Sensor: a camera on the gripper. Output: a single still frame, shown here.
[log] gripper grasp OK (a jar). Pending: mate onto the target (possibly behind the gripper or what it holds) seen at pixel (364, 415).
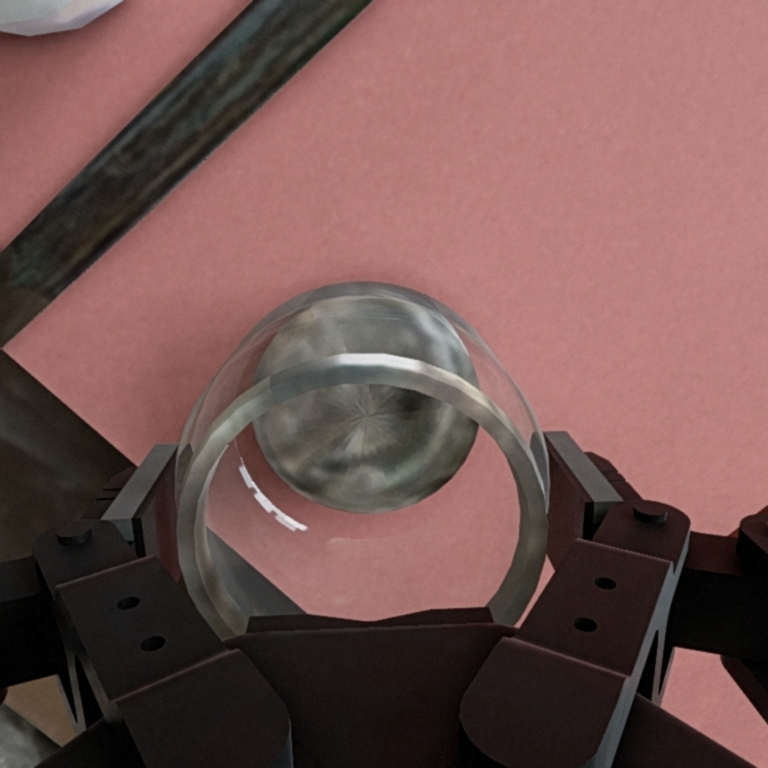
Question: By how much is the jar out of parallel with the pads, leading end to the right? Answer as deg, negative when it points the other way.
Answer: 1
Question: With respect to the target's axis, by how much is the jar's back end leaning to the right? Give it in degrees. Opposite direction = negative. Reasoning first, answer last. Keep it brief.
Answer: Leading end at (363, 423)
50 mm back along its center line: (363, 510)
If it were straight, that would be at (356, 512)
The difference has a component of 6.6 px to the right
At about 5.17 px/mm, that's 6.6 / 5.17 = 1.3 mm
Its back end leans asin(1.3 / 50) = 1° that way, so its leading end points to the left
Answer: 1
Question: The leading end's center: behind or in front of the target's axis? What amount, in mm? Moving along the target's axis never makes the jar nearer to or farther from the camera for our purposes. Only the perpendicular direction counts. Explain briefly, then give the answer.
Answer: Leading end at (363, 423), target at (364, 415)
Gap along the axis ≈ 21.0 mm
Pushed straight on, it lands at (365, 399)
Its miss has a component of 16.1 px toward the viewer
Scale that way ≈ 3.22 px/mm
Offset = 16.1 / 3.22 = 5.0 mm
Answer: 5.0 mm in front
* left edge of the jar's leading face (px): (227, 414)
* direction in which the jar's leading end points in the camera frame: [-0.03, -0.28, 0.96]
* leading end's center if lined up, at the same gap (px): (362, 441)
